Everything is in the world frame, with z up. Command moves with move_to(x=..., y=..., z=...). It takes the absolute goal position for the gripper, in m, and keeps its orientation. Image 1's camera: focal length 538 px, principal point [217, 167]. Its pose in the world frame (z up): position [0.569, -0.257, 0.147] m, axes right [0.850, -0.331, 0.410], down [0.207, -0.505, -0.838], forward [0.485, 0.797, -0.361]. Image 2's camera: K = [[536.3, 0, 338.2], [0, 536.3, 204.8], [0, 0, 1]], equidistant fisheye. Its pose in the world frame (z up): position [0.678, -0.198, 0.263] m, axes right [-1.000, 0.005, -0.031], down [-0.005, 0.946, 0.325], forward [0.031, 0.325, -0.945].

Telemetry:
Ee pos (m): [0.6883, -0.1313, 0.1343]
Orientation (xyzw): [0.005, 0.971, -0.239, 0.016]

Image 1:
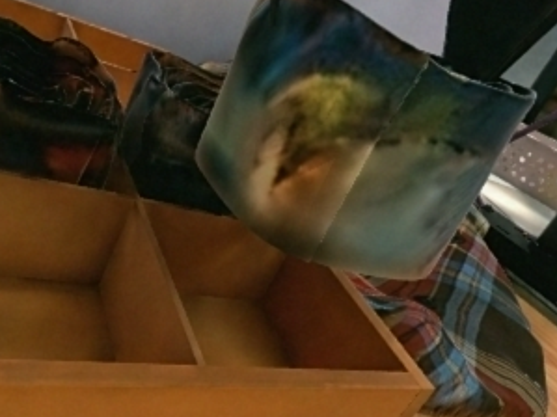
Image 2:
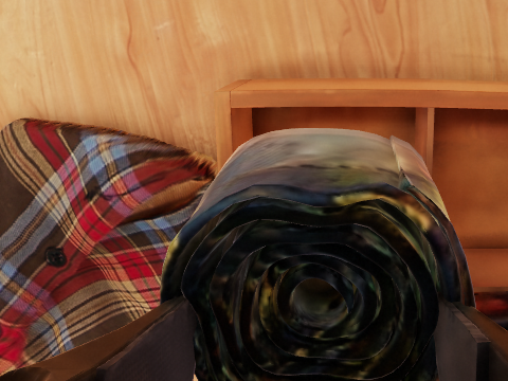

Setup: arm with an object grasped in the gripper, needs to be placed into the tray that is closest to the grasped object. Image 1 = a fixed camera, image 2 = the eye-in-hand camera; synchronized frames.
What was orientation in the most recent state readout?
[0.005, 0.971, -0.239, 0.016]
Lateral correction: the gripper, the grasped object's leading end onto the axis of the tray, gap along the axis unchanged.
move_to(x=0.6886, y=-0.1320, z=0.1343)
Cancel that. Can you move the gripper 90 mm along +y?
move_to(x=0.6883, y=-0.0413, z=0.1343)
